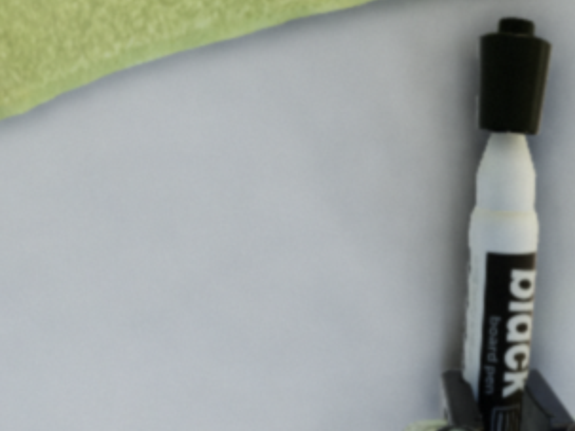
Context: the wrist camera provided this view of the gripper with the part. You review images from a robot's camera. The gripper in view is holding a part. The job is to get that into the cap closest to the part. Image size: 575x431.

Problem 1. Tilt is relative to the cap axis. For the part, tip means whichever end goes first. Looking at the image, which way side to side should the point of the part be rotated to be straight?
Right
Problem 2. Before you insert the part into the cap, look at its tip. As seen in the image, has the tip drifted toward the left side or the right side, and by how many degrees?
The left side, 3 degrees
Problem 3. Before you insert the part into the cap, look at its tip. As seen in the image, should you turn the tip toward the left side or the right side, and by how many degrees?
The right side, 3 degrees
